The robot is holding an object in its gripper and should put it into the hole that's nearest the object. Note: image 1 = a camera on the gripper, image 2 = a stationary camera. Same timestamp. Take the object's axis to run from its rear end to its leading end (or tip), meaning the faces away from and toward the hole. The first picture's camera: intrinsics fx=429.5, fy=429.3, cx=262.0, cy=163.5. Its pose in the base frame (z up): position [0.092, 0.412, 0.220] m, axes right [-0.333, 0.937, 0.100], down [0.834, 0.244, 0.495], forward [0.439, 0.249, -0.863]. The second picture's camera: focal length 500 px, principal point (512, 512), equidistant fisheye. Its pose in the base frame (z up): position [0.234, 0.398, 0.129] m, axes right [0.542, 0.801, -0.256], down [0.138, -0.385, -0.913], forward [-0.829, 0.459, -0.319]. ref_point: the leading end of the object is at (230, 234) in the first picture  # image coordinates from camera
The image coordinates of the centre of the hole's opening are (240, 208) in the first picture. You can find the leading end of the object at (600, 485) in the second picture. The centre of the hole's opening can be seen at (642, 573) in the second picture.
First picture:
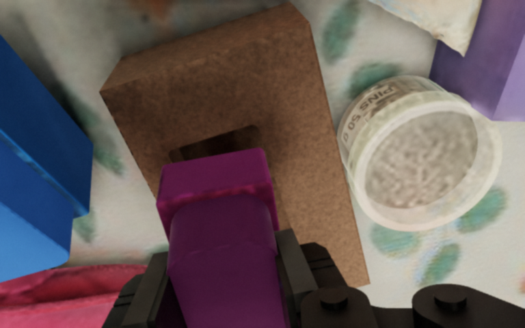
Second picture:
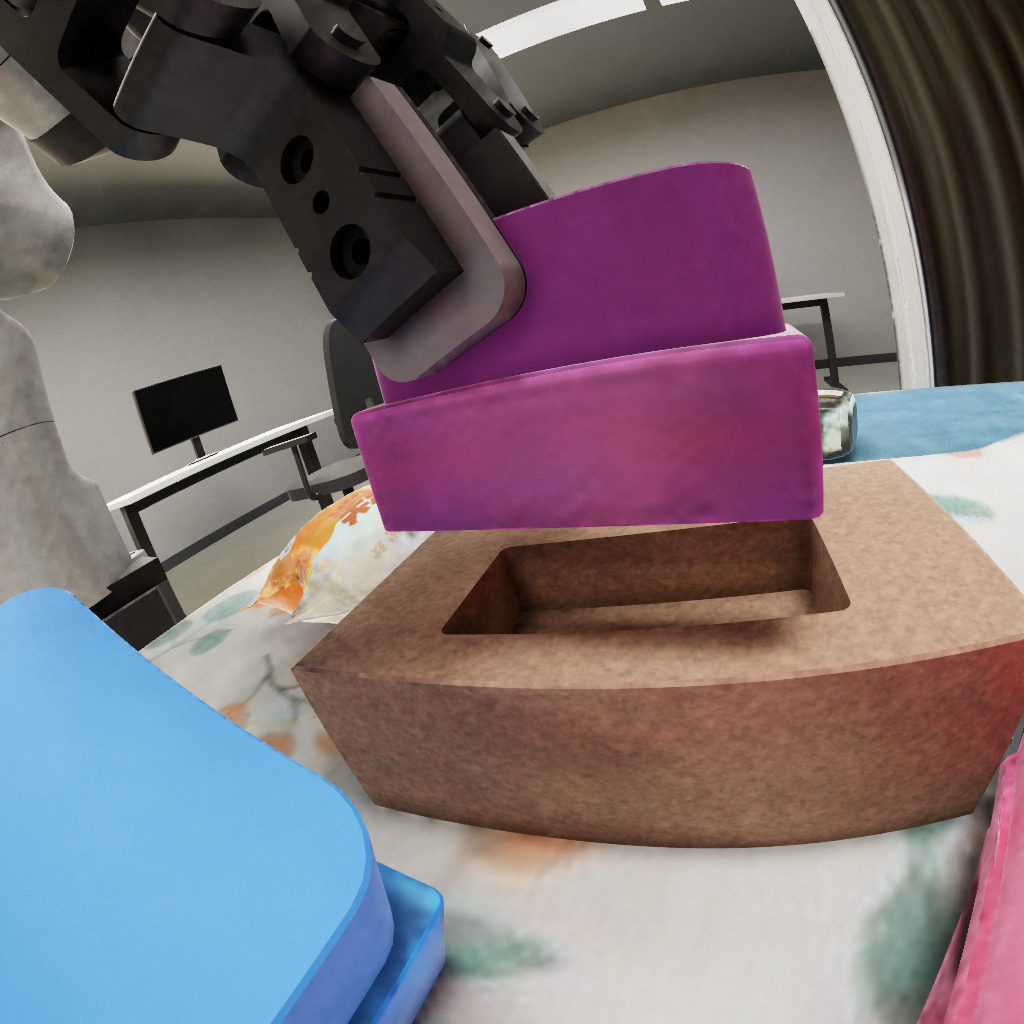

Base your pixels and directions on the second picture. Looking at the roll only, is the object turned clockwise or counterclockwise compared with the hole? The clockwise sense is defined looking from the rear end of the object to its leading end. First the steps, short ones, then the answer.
Across its leading end, its midline runs from (436, 496) to (814, 472)
Matched to the hole, that would run from (423, 506) to (809, 462)
So it's rolled about 8° clockwise
Final answer: Clockwise

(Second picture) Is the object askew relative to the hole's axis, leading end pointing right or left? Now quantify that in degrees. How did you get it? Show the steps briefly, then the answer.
Leading end at (600, 485)
30 mm back along its center line: (557, 285)
If it were straight, that would be at (552, 286)
The difference has a component of 5.2 px right
At about 7.12 px/mm, that's 5.2 / 7.12 = 0.7 mm
Its rear end leans asin(0.7 / 30) = 1° that way, so its leading end points left
Final answer: Left, 1°

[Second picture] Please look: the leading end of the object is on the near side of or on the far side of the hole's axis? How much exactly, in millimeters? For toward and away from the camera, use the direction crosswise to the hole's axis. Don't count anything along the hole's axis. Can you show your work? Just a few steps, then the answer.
The second picture: leading end at (600, 485), hole at (642, 573)
The first picture: leading end at (230, 234), hole at (240, 208)
Let g be the gap along the axis, d the offset away from the second picture's camera, and s the offset to the right in the second picture
s ≈ -3.9 mm
In the second picture it looks 14.1 mm out along the axis: 0.88 g + 0.48 d + 0.01 s = 14.1
In the first picture it looks -4.1 mm across the axis (right is positive): 0.9 d + 0.44 s = -4.1
Solving: g = 17.5 mm, d = -2.6 mm
Final answer: Near side, 2.6 mm

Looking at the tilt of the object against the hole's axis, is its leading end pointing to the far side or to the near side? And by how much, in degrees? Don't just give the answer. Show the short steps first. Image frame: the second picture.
Leading end at (600, 485)
30 mm back along its center line: (557, 285)
If it were straight, that would be at (552, 286)
The difference has a component of 0.2 px to the far side
At about 0.66 px/mm, that's 0.2 / 0.66 = 0.3 mm
Its rear end leans asin(0.3 / 30) = 1° that way, so its leading end points to the near side
Final answer: Near side, 1°

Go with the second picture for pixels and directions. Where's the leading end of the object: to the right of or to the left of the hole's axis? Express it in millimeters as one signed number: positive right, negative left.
-3.9

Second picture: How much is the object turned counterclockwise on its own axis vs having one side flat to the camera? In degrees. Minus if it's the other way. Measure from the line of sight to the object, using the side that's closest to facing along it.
-22

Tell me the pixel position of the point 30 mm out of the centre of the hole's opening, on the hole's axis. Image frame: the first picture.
(245, 264)

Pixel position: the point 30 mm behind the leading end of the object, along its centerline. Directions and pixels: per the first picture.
(236, 304)

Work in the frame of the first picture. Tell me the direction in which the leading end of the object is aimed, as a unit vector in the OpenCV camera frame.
[-0.12, -0.51, 0.85]

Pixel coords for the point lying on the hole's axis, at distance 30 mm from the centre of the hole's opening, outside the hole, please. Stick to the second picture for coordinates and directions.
(607, 396)

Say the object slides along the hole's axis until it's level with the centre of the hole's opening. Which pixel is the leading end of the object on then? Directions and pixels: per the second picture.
(620, 585)

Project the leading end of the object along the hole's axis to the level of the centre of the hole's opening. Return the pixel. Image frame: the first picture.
(228, 204)

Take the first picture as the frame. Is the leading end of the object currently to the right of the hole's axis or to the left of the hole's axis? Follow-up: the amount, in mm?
Left, 4.1 mm

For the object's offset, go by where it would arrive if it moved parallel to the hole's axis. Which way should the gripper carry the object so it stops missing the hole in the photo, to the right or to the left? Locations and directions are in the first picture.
It should carry it to the right.
